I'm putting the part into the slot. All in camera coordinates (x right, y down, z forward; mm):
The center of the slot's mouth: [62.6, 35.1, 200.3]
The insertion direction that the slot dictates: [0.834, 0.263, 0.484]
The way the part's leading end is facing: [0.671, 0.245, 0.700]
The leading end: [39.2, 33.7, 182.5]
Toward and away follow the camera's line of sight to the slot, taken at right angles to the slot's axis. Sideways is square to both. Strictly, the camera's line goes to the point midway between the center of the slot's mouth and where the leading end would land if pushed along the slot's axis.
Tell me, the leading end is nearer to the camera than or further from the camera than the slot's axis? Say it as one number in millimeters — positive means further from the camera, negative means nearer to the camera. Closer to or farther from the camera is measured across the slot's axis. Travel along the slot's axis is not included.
-3.9
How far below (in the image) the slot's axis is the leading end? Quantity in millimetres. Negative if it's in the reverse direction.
6.2
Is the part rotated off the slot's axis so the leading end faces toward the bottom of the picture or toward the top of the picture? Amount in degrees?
0°
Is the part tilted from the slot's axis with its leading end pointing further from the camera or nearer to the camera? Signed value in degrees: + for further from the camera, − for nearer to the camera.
16
